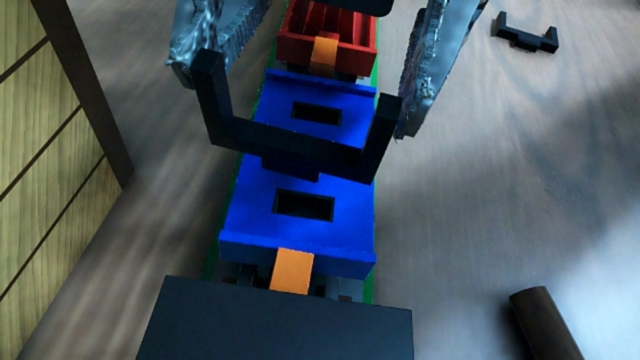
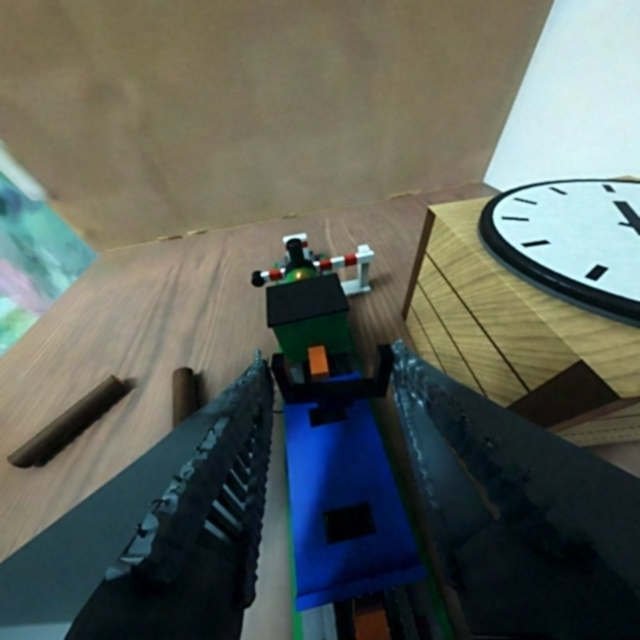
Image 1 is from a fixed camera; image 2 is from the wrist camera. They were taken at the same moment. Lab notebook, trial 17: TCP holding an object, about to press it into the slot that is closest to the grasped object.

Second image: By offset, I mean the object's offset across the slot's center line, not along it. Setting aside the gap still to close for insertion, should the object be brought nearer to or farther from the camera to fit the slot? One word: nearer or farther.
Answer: farther
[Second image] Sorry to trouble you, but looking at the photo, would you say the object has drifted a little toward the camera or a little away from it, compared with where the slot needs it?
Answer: toward
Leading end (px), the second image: (335, 402)
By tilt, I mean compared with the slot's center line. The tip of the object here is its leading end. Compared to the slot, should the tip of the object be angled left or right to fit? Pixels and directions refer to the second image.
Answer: Right.
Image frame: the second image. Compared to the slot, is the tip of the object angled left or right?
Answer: Left.
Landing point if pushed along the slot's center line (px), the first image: (288, 199)
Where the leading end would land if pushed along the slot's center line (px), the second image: (337, 413)
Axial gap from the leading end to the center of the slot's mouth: 0.0197 m
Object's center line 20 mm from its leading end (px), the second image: (333, 383)
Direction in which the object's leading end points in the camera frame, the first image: [-0.09, 0.48, 0.87]
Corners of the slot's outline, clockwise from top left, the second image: (309, 410), (341, 403), (345, 418), (312, 426)
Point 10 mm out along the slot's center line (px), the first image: (307, 190)
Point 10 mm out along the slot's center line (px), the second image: (325, 409)
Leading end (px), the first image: (292, 169)
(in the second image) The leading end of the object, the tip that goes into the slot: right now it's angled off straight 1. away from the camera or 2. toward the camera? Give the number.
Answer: 2
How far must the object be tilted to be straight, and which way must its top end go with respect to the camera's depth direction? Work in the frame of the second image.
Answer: 8 degrees, top end toward the camera
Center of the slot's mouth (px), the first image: (304, 204)
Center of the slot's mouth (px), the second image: (327, 414)
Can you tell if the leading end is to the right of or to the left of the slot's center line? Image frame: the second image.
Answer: Right
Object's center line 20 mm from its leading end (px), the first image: (294, 135)
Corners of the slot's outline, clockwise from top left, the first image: (278, 190), (332, 198), (330, 219), (274, 211)
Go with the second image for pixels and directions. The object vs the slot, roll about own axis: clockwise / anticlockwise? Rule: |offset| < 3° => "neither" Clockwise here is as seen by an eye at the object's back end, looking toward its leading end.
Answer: Clockwise
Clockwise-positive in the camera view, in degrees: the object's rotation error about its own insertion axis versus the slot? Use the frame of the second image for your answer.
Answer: 8°
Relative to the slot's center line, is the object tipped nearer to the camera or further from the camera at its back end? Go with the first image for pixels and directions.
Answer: Nearer
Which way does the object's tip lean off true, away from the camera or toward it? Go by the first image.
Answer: Away
